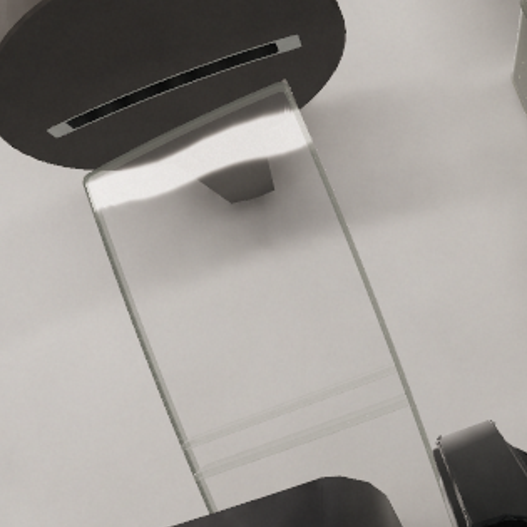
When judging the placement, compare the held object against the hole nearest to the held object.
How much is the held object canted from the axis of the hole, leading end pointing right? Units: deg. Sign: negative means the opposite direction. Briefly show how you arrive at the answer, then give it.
Leading end at (179, 128)
50 mm back along its center line: (284, 397)
If it were straight, that would be at (246, 410)
The difference has a component of 40.6 px right
At about 6.23 px/mm, that's 40.6 / 6.23 = 6.5 mm
Its tail end leans asin(6.5 / 50) = 7° that way, so its leading end points left
Answer: -7
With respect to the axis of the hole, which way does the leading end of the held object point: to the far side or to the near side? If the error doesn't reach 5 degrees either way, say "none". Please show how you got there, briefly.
If it were straight, the held object would be seen about 60° from end-on
It's seen about 67° from end-on
Its tail end leans 67 - 60 = 7° to the far side, so its leading end points to the near side
Answer: Near side
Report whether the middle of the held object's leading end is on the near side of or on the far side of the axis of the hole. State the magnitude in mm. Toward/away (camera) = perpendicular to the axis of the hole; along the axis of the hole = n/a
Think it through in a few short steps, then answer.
Leading end at (179, 128), hole at (168, 84)
Gap along the axis ≈ 11.1 mm
Pushed straight in, it lands at (169, 78)
Its miss has a component of 5.4 px to the near side
Scale that way ≈ 2.99 px/mm
Offset = 5.4 / 2.99 = 1.8 mm
Answer: Near side, 1.8 mm
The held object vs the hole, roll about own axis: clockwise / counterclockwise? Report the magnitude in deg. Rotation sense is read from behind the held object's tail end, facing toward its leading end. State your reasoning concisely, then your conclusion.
Across its leading end, its midline runs from (84, 177) to (284, 81)
Matched to the hole, that would run from (83, 176) to (284, 82)
So it's rolled about 2° counterclockwise
Answer: Counterclockwise, 2 degrees
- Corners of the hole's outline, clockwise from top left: (65, 122), (275, 41), (279, 52), (74, 129)
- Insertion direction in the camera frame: [-0.25, -0.97, 0.05]
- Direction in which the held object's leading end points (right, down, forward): [-0.36, -0.93, -0.08]
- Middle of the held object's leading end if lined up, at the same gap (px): (179, 133)
